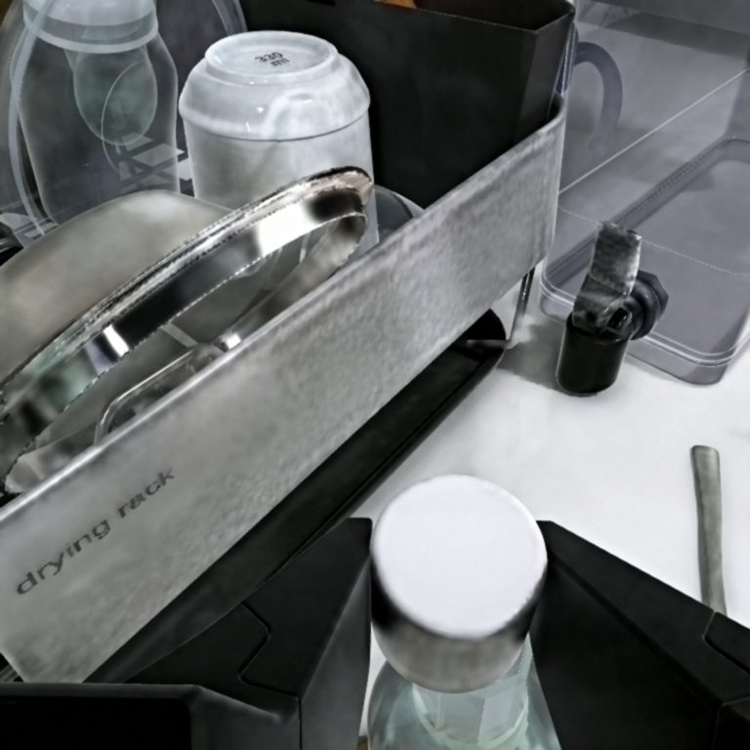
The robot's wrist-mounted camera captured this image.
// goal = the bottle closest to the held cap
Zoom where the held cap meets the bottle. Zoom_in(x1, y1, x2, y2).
zoom_in(310, 460, 600, 750)
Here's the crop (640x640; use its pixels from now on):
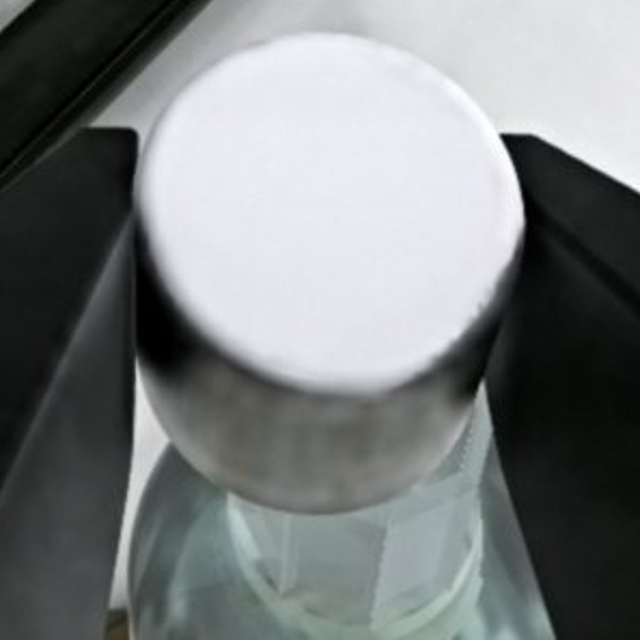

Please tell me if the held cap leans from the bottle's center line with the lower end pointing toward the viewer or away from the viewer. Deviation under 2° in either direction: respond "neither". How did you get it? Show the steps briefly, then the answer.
If it were straight, the held cap would be seen about 30° from end-on
It's seen about 22° from end-on
Its upper end leans 30 - 22 = 8° toward the viewer, so its lower end points away from the viewer
Answer: away

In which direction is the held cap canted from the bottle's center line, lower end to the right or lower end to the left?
left

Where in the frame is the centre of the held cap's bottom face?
[306, 338]

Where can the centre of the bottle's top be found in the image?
[372, 398]

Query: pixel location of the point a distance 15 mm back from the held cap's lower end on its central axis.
[321, 239]

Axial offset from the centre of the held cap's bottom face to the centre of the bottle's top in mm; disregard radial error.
8.2 mm

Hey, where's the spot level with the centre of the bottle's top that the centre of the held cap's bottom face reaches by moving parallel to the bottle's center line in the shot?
[300, 397]

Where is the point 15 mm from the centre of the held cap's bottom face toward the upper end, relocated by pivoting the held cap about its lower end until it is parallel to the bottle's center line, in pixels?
[317, 210]

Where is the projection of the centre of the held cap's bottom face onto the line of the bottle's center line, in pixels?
[381, 339]
